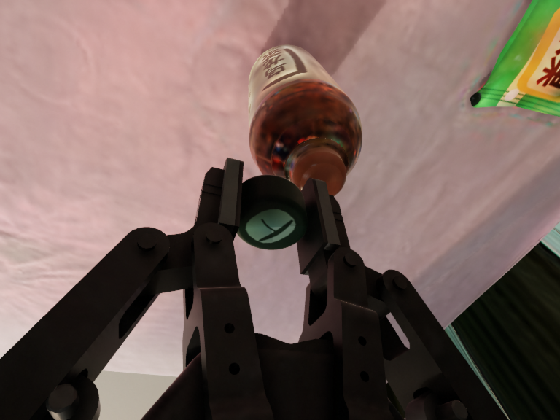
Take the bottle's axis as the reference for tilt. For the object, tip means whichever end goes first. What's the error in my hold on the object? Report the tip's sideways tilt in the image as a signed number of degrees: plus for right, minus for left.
4°
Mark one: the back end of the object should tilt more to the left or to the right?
right
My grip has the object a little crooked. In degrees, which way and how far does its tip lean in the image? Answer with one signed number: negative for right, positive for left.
-4°
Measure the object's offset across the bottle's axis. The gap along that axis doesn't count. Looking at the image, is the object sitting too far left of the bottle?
Yes
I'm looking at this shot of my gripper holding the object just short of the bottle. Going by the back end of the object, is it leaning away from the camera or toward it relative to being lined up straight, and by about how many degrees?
Away from the camera, 7°
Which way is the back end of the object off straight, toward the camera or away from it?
Away from the camera, by 7°.
